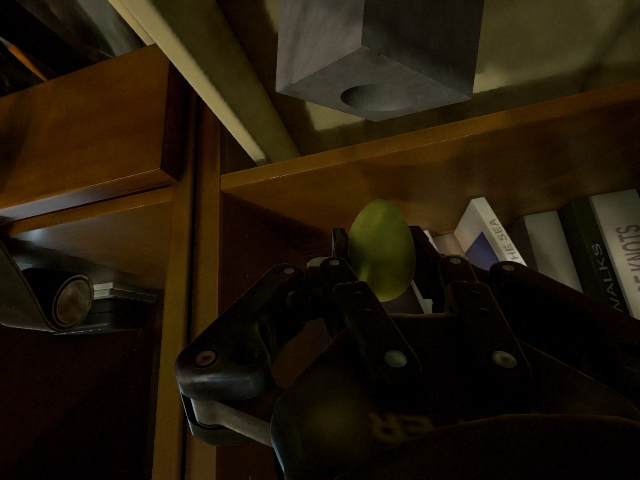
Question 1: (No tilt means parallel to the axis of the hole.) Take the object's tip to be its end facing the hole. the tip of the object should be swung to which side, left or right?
right

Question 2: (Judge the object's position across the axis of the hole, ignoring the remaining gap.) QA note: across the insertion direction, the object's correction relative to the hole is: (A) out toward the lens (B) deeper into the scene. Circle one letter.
A

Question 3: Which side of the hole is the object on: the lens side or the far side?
the far side

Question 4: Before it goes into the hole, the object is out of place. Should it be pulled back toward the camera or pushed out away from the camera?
Pulled back

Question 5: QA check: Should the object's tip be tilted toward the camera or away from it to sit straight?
The tip should be tilted 19.0° toward the camera.

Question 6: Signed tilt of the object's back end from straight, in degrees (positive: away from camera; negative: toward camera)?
-19.0°

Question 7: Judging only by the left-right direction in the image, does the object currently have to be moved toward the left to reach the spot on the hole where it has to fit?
Yes
